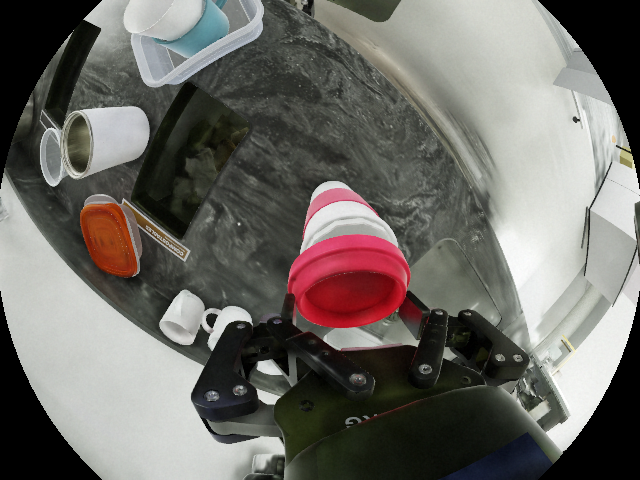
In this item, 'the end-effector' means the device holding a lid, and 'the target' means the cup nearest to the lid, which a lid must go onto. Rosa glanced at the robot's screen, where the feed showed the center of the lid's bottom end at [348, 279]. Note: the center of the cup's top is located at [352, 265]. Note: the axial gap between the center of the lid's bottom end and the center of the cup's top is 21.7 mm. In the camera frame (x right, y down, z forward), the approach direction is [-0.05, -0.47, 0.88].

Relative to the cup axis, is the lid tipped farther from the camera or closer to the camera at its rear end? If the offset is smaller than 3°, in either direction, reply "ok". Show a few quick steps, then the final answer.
If it were straight, the lid would be seen about 39° from end-on
It's seen about 53° from end-on
Its rear end leans 53 - 39 = 14° farther from the camera, so its leading end points closer to the camera
Answer: Farther

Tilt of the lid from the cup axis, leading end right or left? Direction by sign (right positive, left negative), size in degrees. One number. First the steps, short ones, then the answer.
Leading end at [348, 279]
20 mm back along its center line: [351, 301]
If it were straight, that would be at [353, 296]
The difference has a component of 2.4 px left
At about 1.43 px/mm, that's 2.4 / 1.43 = 1.7 mm
Its rear end leans asin(1.7 / 20) = 5° that way, so its leading end points right
Answer: 5

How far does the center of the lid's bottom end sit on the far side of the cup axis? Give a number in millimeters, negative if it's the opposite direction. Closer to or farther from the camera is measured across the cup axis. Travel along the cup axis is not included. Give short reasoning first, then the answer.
Leading end at [348, 279], cup at [352, 265]
Gap along the axis ≈ 21.7 mm
Pushed straight on, it lands at [344, 263]
Its miss has a component of 4.7 px closer to the camera
Scale that way ≈ 0.96 px/mm
Offset = 4.7 / 0.96 = 4.9 mm
Answer: -4.9
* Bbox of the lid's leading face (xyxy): [289, 234, 405, 308]
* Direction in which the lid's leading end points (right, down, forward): [-0.03, -0.67, 0.74]
